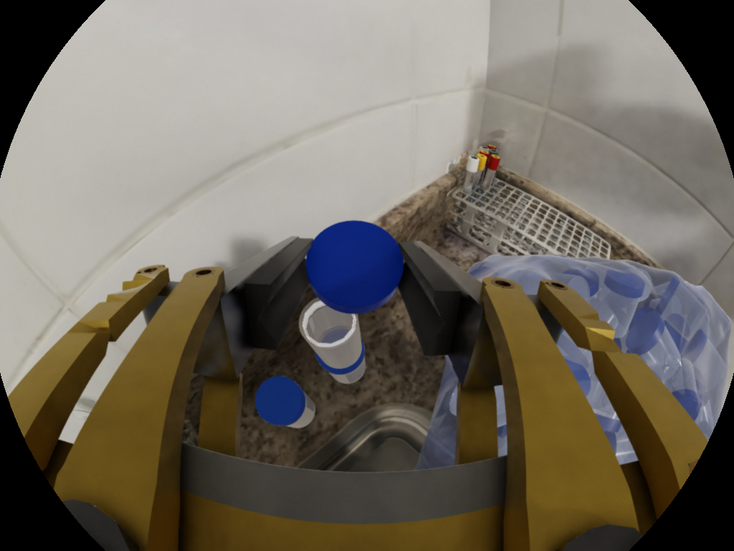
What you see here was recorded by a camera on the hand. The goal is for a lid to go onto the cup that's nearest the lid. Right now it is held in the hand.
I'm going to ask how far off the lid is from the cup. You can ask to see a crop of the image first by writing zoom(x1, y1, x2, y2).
zoom(260, 140, 500, 380)
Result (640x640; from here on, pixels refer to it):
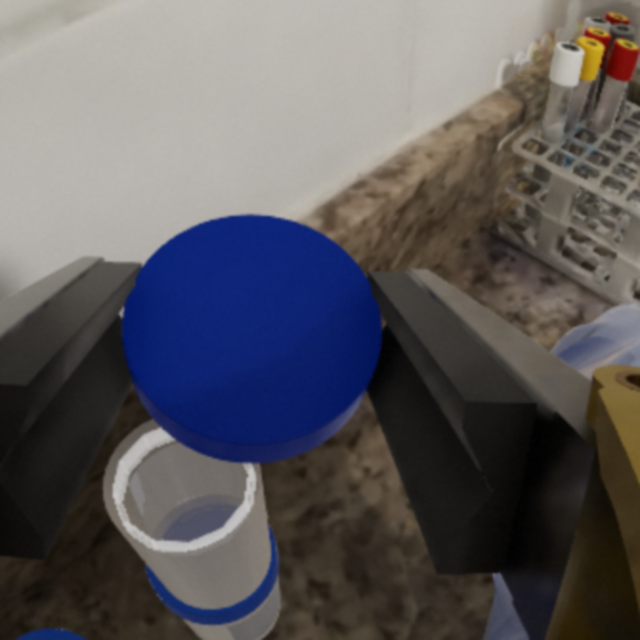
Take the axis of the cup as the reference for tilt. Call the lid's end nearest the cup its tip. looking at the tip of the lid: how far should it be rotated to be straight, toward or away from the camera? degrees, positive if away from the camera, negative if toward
-15°
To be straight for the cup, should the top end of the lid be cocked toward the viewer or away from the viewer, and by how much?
Away from the viewer, 15°
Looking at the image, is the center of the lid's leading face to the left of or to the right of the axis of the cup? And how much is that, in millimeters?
Right, 23.2 mm
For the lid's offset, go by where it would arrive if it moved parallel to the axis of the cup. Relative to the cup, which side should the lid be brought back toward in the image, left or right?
Left
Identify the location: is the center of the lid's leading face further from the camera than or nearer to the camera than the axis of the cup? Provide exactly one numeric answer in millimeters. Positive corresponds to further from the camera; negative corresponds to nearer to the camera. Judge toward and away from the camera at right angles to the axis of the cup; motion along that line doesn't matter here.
-15.5
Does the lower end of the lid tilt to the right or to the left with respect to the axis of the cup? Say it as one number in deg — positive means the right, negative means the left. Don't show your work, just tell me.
-4
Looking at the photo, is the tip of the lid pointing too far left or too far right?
It's pointing too far left.
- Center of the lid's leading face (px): (251, 344)
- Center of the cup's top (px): (182, 480)
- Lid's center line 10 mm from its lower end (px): (252, 318)
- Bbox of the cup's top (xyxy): [113, 421, 252, 546]
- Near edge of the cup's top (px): (199, 543)
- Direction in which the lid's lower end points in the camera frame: [-0.07, 0.43, 0.90]
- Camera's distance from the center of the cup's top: 19.1 cm
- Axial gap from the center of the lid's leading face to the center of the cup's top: 65.5 mm
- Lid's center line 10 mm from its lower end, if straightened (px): (244, 308)
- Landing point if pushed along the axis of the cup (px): (279, 504)
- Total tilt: 15 degrees
